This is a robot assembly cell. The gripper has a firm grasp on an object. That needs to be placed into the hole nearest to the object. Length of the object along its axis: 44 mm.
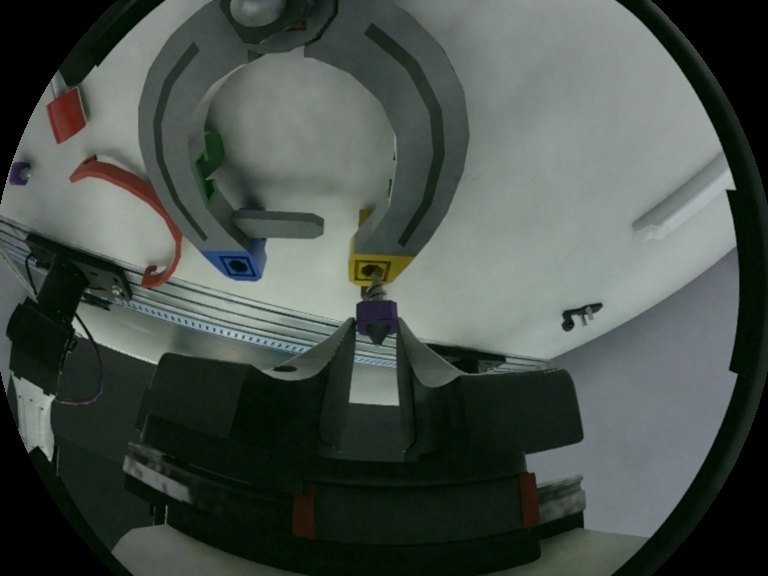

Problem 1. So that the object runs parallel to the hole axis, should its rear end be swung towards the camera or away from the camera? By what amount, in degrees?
1° towards

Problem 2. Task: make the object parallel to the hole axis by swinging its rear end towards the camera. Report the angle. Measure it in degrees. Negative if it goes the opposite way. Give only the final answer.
1

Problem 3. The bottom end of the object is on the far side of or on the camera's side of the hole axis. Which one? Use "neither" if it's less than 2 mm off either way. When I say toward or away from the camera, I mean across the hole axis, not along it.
neither

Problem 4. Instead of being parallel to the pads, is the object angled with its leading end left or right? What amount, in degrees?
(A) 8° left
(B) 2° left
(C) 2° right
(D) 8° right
B

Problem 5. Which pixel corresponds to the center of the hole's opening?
[371, 271]

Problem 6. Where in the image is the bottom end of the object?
[376, 273]

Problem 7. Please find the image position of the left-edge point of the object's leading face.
[370, 273]

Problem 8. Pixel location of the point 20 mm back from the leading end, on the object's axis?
[376, 304]

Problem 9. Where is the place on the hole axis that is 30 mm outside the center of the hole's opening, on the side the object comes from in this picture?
[372, 317]

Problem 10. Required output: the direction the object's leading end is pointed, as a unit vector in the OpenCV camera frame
[-0.03, -0.85, 0.52]

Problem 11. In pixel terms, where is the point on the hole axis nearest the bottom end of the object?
[371, 274]

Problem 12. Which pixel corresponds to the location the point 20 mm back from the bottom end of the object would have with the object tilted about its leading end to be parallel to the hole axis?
[376, 303]

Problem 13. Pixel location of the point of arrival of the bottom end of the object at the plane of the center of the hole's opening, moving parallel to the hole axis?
[376, 271]
